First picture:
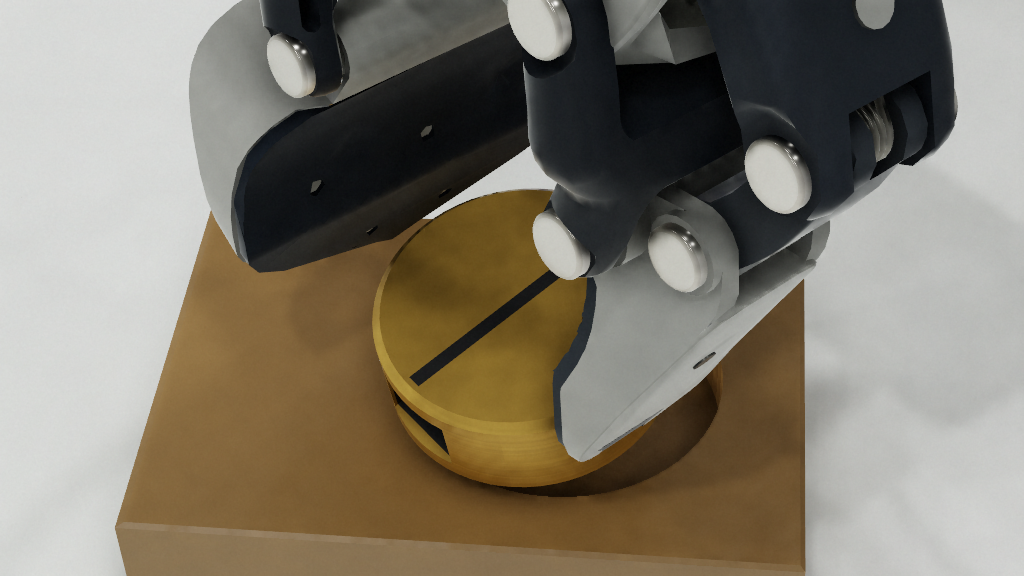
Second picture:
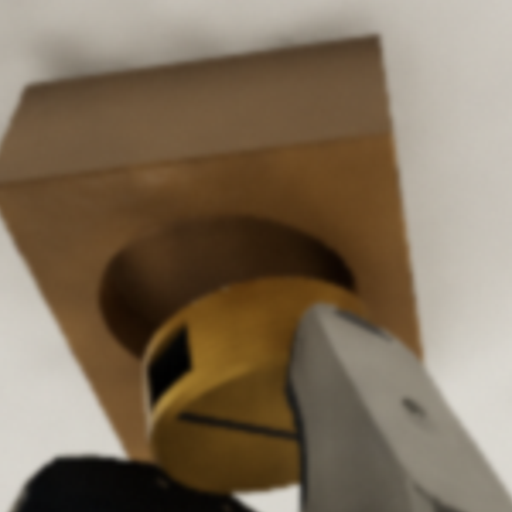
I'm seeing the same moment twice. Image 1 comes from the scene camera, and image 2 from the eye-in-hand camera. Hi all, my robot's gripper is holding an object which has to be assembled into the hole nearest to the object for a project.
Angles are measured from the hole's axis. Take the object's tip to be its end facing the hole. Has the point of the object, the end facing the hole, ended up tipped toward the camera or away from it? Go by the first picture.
Away from it

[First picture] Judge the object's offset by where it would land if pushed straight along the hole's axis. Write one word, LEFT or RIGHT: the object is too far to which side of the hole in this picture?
LEFT

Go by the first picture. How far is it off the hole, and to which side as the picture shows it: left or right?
4 mm to the left

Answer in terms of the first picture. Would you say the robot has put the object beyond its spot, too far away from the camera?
No

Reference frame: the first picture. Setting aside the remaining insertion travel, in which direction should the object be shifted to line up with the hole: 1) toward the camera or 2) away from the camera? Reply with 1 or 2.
2

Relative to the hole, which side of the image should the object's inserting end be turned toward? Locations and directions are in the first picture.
Left
